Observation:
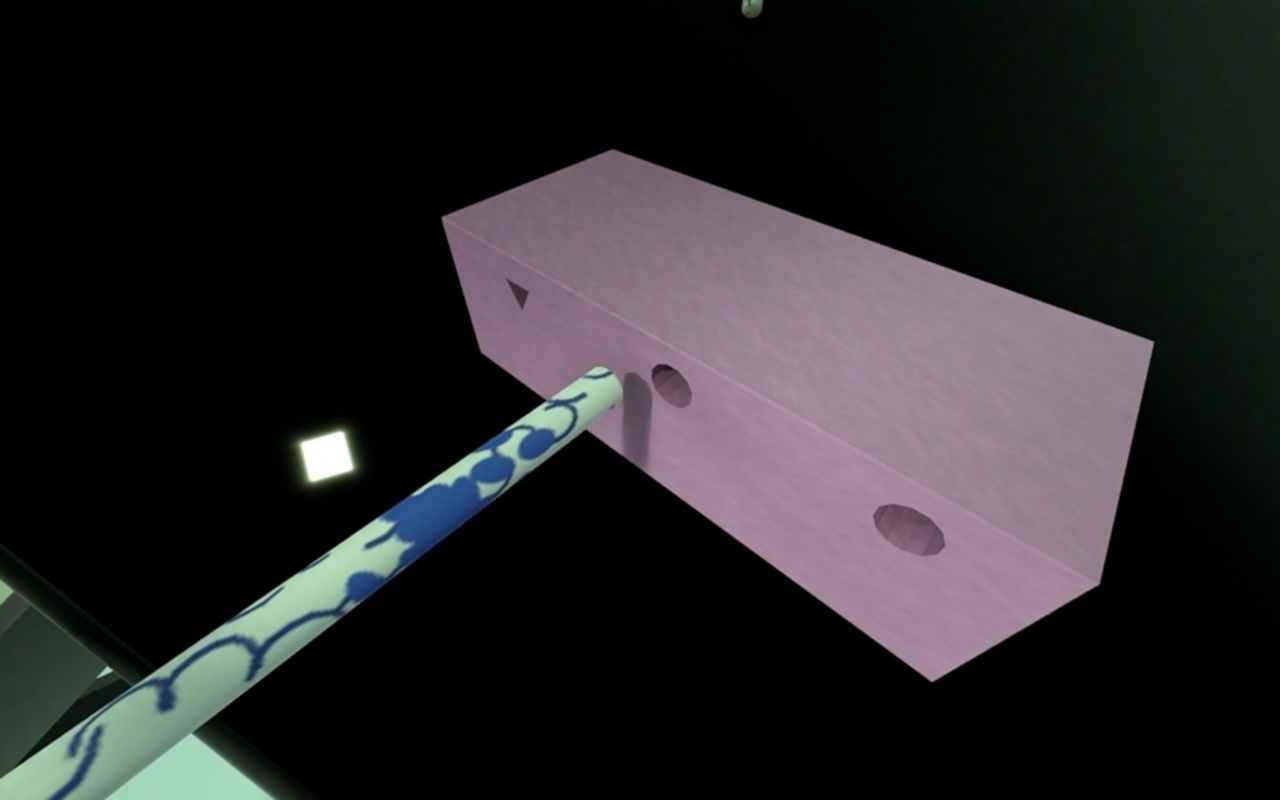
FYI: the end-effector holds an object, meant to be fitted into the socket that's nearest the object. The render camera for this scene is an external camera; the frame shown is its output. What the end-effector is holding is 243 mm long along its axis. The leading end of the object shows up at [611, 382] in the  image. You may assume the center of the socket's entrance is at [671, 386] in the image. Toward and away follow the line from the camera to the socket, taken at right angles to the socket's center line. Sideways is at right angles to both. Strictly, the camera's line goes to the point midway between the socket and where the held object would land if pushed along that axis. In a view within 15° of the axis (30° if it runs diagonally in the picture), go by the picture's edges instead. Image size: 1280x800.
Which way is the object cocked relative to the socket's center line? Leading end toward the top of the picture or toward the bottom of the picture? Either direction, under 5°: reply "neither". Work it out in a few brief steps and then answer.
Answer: Leading end at [611, 382]
50 mm back along its center line: [306, 605]
If it were straight, that would be at [309, 611]
The difference has a component of 7.2 px toward the top of the picture
At about 8.71 px/mm, that's 7.2 / 8.71 = 0.8 mm
Its tail end leans asin(0.8 / 50) = 1° that way, so its leading end points toward the bottom of the picture
Answer: neither
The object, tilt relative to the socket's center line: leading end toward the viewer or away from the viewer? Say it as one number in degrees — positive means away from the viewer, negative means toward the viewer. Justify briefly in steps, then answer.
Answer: If it were straight, the object would be seen about 60° from end-on
It's seen about 61° from end-on
Its tail end leans 61 - 60 = 1° away from the viewer, so its leading end points toward the viewer
Answer: -1
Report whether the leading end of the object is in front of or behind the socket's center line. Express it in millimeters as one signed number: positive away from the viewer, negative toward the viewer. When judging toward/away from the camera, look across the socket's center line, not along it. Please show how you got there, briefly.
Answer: Leading end at [611, 382], socket at [671, 386]
Gap along the axis ≈ 6.8 mm
Pushed straight in, it lands at [638, 362]
Its miss has a component of 11.0 px away from the viewer
Scale that way ≈ 3.31 px/mm
Offset = 11.0 / 3.31 = 3.3 mm
Answer: 3.3
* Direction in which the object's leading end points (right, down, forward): [0.68, -0.53, 0.51]
